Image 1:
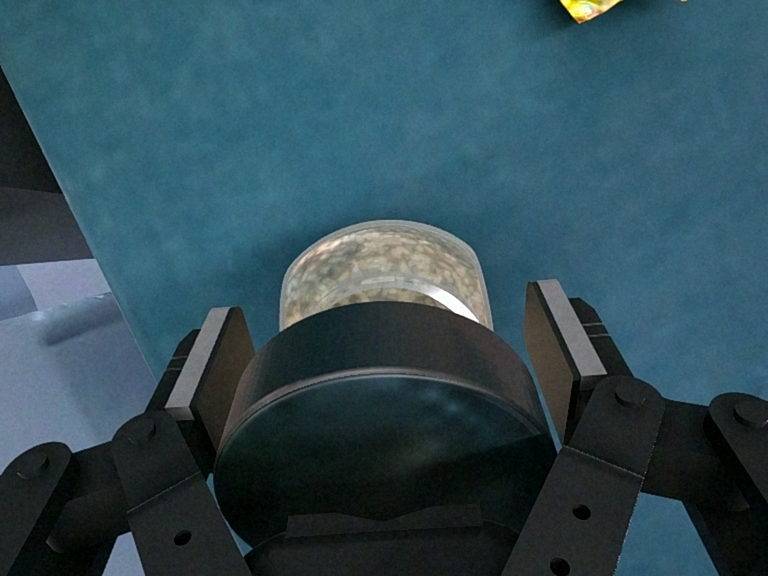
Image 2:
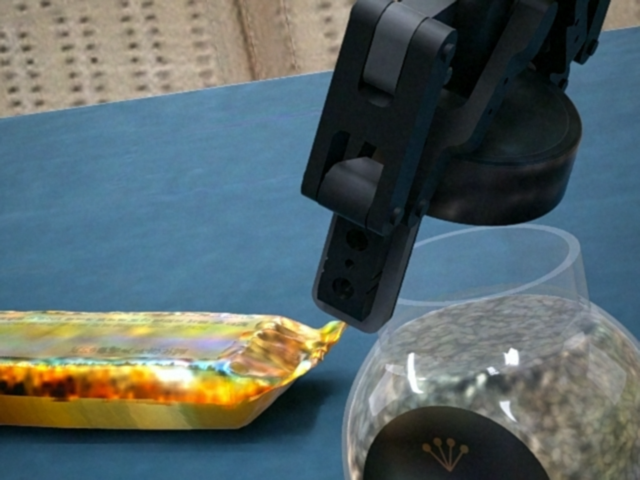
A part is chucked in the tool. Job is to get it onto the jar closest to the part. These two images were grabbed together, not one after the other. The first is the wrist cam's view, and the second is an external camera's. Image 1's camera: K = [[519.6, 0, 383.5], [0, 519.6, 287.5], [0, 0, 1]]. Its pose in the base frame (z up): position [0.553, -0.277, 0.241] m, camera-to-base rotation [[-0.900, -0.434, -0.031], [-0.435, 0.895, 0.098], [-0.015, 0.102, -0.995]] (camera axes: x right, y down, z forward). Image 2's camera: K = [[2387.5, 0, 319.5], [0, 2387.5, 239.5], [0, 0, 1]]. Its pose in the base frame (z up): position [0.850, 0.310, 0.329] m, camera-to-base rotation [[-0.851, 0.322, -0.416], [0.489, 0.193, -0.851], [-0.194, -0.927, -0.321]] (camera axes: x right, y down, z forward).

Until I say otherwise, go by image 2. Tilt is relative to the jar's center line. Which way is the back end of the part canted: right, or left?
It's canted right.
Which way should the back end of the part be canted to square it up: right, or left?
It should be canted left.
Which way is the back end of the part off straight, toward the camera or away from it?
Toward the camera, by 16°.
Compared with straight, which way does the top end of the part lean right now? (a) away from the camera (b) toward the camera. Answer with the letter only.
b
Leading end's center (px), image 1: [386, 422]
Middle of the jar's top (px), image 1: [389, 384]
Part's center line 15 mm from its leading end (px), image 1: [386, 480]
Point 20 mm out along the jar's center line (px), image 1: [389, 407]
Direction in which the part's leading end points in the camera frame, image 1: [0.00, -0.55, 0.84]
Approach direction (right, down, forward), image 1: [0.01, -0.10, 0.99]
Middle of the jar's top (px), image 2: [473, 263]
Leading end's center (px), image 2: [451, 159]
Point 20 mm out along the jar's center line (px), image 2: [461, 197]
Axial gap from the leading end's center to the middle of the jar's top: 31.3 mm
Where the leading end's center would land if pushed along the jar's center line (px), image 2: [470, 264]
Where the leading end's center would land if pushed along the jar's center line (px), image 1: [387, 381]
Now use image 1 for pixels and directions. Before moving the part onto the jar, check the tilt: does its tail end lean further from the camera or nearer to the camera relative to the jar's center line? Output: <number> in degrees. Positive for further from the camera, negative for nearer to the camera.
27
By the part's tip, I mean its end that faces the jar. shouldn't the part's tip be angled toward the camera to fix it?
no
